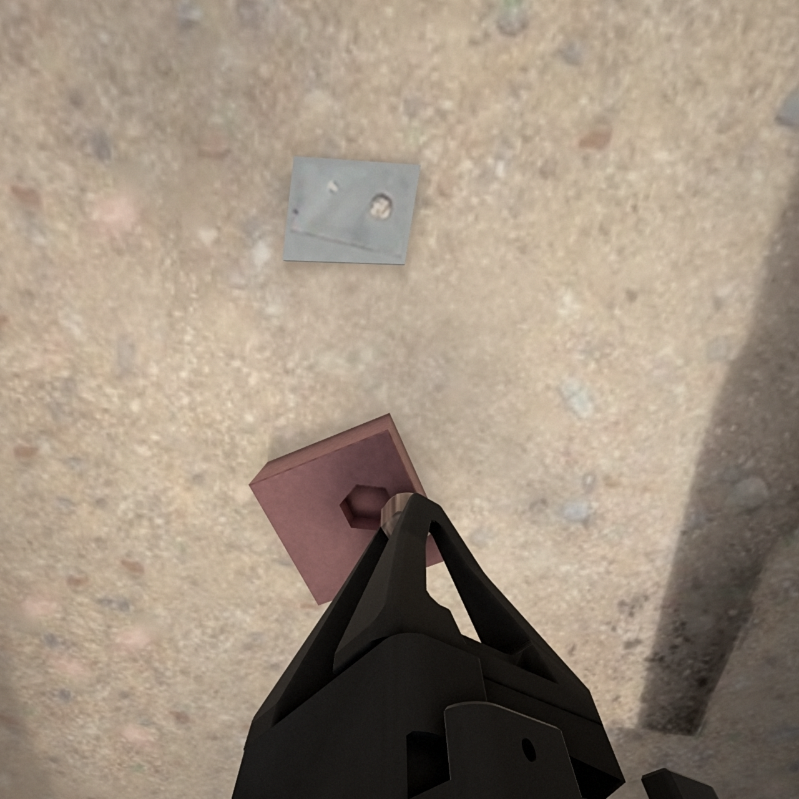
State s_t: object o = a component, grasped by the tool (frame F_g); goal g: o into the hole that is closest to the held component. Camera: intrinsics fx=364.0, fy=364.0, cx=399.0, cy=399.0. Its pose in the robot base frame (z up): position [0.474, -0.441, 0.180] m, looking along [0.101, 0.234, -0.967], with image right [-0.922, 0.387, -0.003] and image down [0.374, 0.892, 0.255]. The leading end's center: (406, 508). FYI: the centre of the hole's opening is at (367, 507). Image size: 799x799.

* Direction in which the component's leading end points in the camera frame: [-0.03, -0.50, 0.87]
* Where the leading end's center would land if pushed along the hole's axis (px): (406, 493)
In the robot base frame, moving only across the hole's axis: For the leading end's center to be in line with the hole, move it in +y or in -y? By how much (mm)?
0.0 mm
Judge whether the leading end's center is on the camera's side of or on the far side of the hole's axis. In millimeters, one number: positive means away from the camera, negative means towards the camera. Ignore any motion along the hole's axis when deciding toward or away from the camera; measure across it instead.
-8.9
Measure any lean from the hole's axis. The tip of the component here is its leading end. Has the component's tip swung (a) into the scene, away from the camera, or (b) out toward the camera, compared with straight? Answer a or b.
b
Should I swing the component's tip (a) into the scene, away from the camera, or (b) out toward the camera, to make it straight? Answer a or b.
a
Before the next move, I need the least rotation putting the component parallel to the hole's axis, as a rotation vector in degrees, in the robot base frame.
[15, -4, 0]
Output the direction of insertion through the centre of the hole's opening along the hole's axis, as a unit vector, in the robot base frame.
[0.00, 0.00, -1.00]
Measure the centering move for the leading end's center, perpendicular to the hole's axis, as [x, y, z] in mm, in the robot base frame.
[19.7, 0.0, 0.0]
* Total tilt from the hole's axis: 15°
